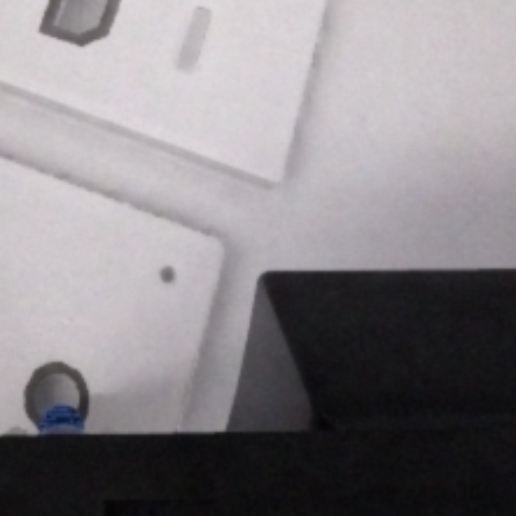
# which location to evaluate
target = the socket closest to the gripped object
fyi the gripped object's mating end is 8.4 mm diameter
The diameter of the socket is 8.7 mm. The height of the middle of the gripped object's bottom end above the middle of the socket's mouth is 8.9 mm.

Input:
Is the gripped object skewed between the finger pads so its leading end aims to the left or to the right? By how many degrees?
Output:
Unclear from this view: probably between 29° left and 14° right. A closer look or another angle would help.
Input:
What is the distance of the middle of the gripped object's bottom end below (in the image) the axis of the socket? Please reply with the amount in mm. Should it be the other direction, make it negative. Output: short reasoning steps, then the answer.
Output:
Leading end at (61, 428), socket at (56, 398)
Gap along the axis ≈ 8.9 mm
Pushed straight in, it lands at (59, 424)
Its miss has a component of 25.8 px toward the bottom of the picture
Scale that way ≈ 5.9 px/mm
Offset = 25.8 / 5.9 = 4.4 mm
Answer: 4.4
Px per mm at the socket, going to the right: 5.1
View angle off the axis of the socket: 4°
